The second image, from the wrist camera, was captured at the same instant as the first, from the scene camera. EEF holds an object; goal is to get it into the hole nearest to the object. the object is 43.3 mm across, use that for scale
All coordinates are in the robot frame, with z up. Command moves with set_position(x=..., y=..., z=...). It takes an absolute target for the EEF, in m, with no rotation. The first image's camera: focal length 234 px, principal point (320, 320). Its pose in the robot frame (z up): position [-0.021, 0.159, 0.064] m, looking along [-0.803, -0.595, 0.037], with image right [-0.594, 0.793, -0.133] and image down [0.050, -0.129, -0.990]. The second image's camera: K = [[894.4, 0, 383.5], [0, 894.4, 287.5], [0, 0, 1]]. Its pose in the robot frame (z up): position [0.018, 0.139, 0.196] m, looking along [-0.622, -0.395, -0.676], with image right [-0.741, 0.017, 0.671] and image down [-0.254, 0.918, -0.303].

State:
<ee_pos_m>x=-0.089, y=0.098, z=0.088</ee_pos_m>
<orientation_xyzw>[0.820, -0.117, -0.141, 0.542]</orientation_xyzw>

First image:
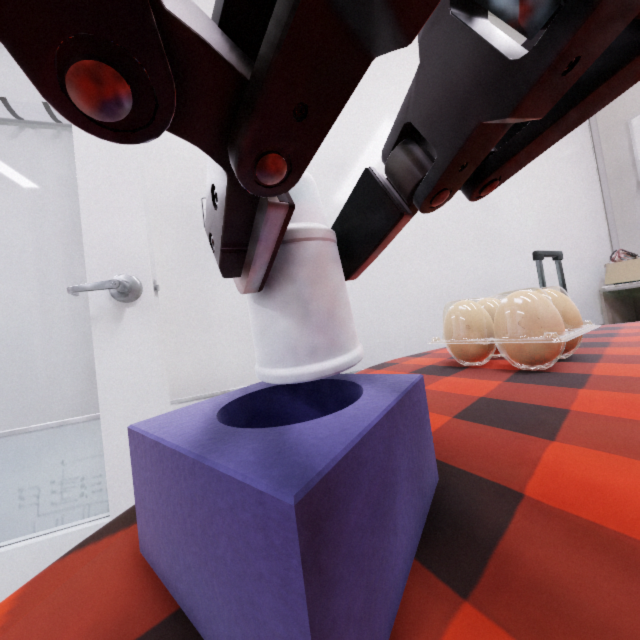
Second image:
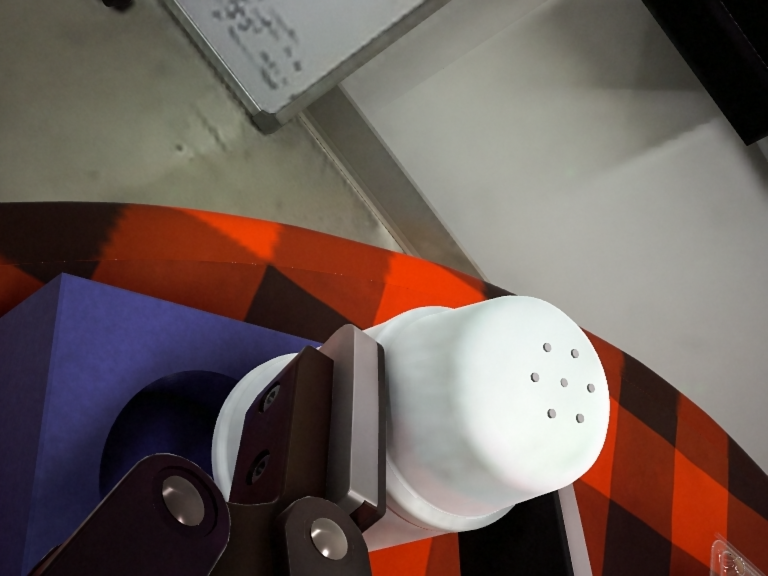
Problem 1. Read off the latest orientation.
[0.820, -0.117, -0.141, 0.542]
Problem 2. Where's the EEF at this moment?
x=-0.089, y=0.098, z=0.088
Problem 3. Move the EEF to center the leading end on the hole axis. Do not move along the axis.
set_position(x=-0.071, y=0.104, z=0.088)
